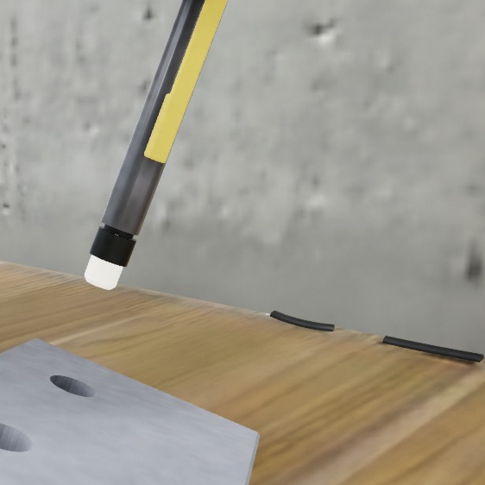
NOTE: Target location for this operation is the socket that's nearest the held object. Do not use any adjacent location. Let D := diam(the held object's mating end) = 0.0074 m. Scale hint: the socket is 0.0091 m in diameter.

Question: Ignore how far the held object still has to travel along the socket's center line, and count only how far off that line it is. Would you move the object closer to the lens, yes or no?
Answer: Yes

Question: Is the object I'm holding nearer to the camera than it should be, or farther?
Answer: It's farther than it should be.

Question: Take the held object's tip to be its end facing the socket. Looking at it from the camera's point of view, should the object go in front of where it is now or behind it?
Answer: front

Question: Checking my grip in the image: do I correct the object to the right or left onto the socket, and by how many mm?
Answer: Right, 2.0 mm
